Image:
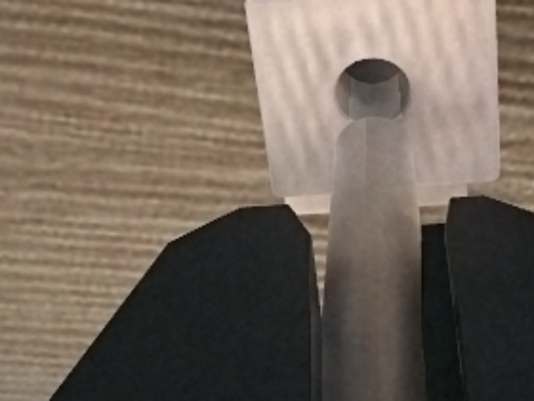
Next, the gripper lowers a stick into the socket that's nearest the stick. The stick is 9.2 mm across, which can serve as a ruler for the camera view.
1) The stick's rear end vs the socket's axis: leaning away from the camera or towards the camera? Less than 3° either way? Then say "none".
none
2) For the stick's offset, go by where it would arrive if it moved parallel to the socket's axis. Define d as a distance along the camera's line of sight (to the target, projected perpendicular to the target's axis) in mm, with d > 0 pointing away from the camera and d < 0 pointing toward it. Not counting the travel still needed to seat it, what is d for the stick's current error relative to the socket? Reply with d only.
2.4
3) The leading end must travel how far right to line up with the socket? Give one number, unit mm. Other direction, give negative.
-0.1
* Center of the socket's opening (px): (373, 94)
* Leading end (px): (373, 149)
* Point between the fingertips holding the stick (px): (375, 297)
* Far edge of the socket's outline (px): (373, 128)
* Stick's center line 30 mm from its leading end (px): (375, 334)
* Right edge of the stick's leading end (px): (413, 149)
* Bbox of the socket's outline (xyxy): [334, 60, 411, 128]
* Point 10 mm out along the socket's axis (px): (373, 134)
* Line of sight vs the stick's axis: 31°
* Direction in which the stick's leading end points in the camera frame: [-0.02, -0.37, 0.93]
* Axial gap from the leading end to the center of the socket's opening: 9.2 mm
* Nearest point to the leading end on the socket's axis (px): (373, 131)
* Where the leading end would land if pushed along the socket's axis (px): (373, 112)
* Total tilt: 0°
